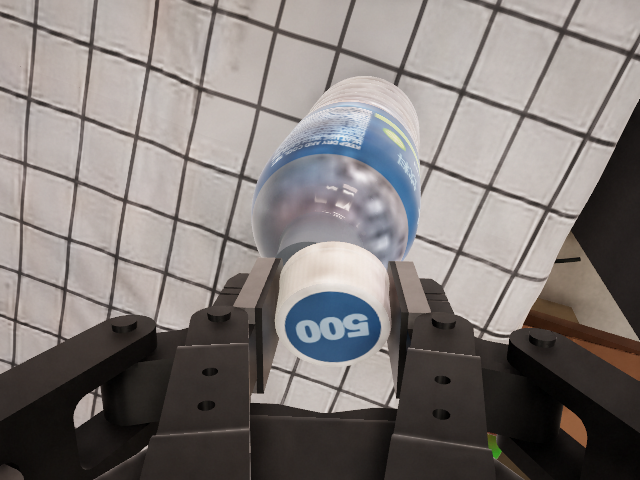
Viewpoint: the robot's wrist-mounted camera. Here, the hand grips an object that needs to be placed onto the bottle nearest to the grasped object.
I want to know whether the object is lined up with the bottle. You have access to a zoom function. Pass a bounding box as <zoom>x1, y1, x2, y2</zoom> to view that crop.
<zoom>190, 160, 430, 400</zoom>
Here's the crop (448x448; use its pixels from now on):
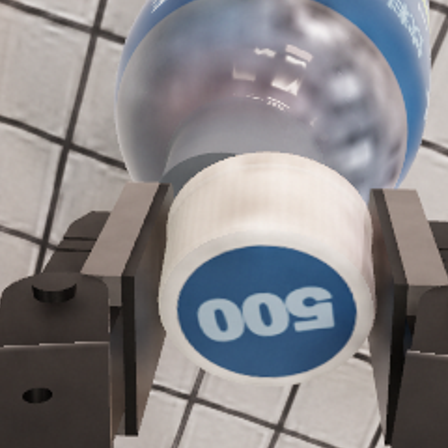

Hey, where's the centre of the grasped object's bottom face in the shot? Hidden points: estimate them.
[269, 236]

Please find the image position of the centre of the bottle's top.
[226, 224]

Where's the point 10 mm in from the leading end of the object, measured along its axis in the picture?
[267, 280]

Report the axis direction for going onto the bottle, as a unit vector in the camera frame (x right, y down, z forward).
[0.16, -0.41, 0.90]

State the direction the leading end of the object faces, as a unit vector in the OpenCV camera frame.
[0.04, -0.56, 0.82]

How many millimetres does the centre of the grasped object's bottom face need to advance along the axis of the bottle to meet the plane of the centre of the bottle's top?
6 mm

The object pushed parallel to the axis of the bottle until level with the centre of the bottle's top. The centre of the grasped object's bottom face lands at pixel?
[274, 217]

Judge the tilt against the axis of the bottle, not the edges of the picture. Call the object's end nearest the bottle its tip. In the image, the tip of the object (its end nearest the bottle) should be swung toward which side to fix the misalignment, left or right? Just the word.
right

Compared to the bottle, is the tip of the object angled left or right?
Left.

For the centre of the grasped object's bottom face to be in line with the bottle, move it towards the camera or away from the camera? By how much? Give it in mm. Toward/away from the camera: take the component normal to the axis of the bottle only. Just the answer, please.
4 mm away

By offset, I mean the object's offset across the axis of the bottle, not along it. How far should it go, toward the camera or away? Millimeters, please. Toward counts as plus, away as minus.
-4 mm

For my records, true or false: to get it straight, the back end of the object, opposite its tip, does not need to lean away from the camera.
True

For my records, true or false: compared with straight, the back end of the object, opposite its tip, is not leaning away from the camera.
False

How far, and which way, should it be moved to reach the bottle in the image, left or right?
7 mm left

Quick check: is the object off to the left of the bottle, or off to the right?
It's off to the right.
